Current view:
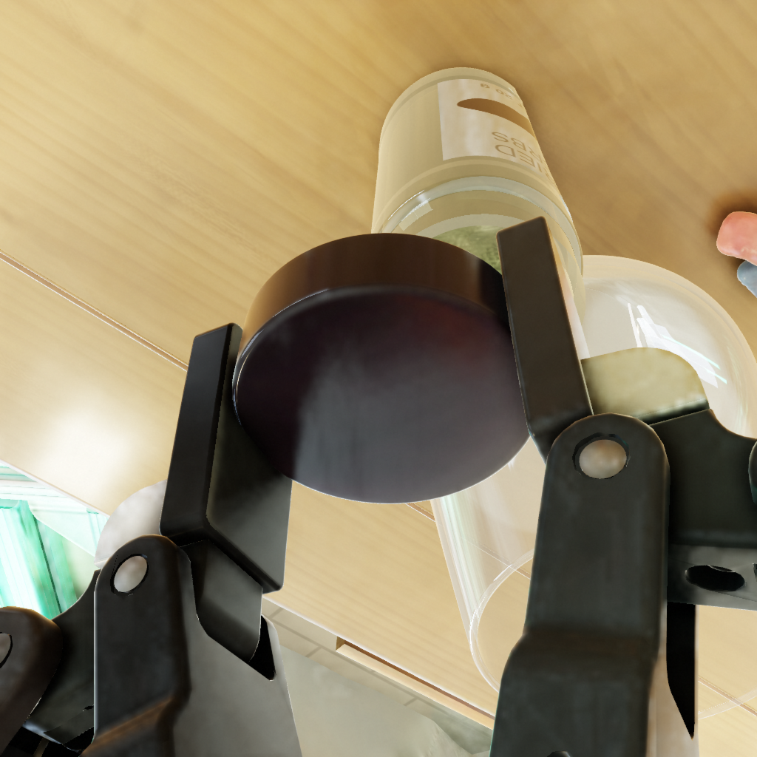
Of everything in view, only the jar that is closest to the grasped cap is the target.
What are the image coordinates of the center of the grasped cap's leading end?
(387, 354)
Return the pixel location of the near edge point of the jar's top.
(477, 213)
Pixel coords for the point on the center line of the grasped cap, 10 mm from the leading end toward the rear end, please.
(386, 400)
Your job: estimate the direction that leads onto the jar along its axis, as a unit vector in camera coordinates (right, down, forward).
[0.04, -0.59, 0.81]
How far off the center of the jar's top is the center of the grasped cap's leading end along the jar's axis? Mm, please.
23.5 mm
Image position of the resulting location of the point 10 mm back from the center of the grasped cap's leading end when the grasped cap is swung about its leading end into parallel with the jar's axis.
(385, 393)
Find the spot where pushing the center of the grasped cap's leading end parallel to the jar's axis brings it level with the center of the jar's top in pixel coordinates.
(391, 279)
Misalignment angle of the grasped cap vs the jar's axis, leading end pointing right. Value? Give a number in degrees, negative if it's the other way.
0
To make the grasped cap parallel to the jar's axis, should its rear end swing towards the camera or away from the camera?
Towards
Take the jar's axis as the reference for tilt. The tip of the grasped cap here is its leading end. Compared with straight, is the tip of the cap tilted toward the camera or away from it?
The tip is tilted 8° toward the camera.
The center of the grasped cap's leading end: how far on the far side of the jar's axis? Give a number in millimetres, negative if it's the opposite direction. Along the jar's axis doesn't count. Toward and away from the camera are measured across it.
-7.7
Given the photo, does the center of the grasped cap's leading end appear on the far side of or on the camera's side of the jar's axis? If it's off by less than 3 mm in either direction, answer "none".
Camera's side
